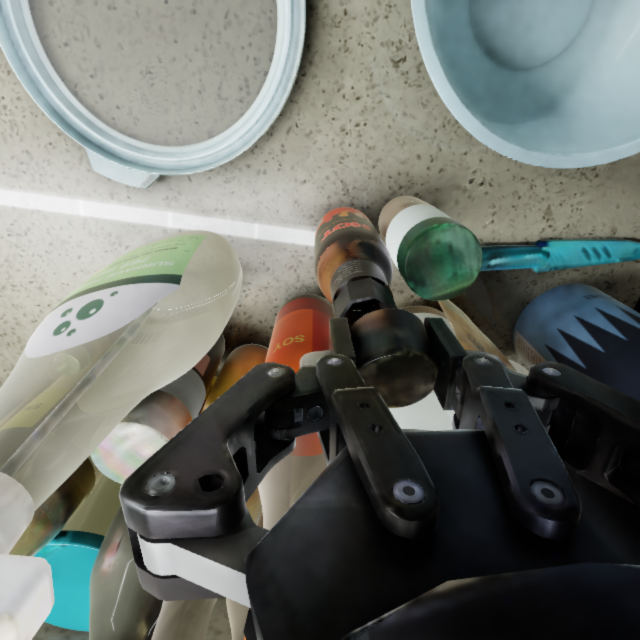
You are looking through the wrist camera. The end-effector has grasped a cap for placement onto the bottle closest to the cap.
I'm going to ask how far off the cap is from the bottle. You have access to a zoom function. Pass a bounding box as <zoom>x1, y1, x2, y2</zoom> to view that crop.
<zoom>310, 240, 490, 420</zoom>
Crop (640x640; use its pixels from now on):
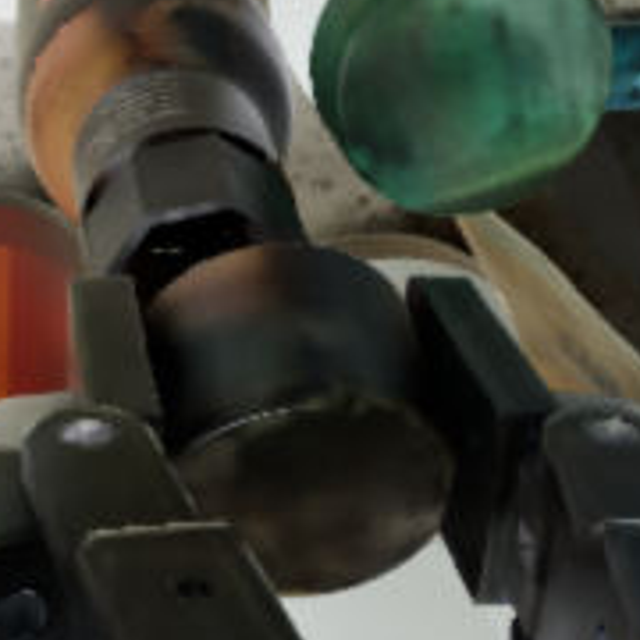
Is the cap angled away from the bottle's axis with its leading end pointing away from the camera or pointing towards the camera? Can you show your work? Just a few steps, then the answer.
If it were straight, the cap would be seen about 30° from end-on
It's seen about 45° from end-on
Its back end leans 45 - 30 = 15° away from the camera, so its leading end points towards the camera
Answer: Towards
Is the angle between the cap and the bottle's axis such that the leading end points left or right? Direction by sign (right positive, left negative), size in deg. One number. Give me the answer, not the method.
4
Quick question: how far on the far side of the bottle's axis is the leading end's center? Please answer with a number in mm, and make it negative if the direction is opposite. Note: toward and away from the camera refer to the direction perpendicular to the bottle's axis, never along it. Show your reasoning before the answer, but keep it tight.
Leading end at [269, 349], bottle at [209, 301]
Gap along the axis ≈ 5.3 mm
Pushed straight on, it lands at [263, 328]
Its miss has a component of 41.3 px away from the camera
Scale that way ≈ 7.17 px/mm
Offset = 41.3 / 7.17 = 5.8 mm
Answer: 5.8
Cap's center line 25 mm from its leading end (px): [301, 511]
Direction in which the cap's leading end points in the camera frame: [-0.01, -0.66, 0.75]
